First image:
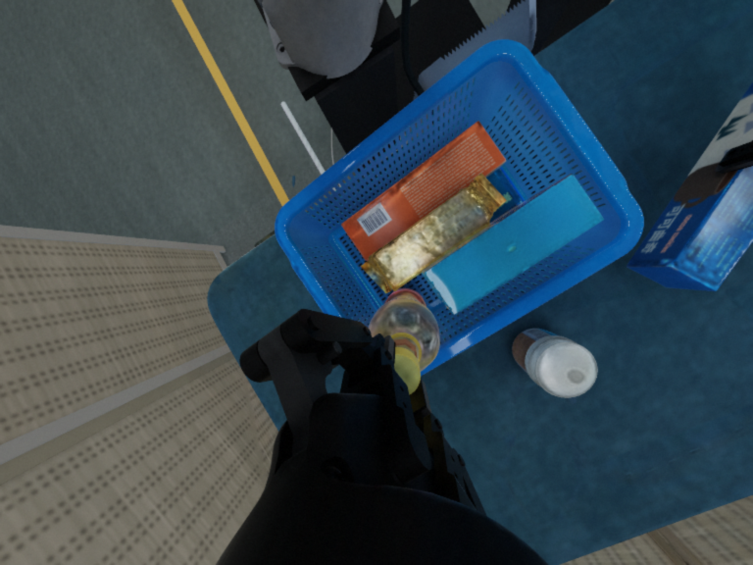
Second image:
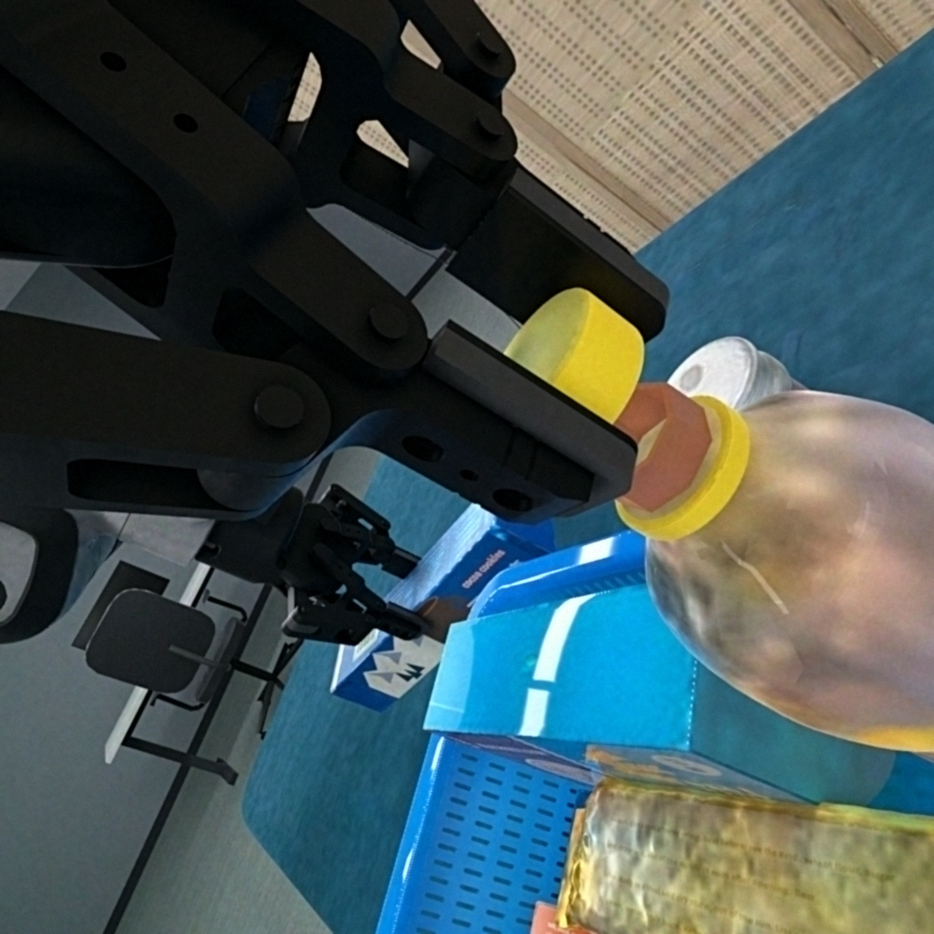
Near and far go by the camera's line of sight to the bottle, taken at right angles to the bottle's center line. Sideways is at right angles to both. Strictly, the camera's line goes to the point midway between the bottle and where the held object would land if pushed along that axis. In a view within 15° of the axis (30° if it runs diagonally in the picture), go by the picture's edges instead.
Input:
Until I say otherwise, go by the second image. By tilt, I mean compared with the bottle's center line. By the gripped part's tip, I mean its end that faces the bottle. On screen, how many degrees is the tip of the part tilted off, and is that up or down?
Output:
2°, down
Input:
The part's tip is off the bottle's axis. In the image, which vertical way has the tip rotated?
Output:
Down
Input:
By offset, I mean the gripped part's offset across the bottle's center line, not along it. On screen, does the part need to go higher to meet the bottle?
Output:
No
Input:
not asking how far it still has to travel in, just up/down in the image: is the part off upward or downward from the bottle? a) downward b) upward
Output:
b
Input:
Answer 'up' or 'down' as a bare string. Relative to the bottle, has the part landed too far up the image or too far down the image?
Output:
up
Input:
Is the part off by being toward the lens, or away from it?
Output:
Toward the lens, 2.0 mm.
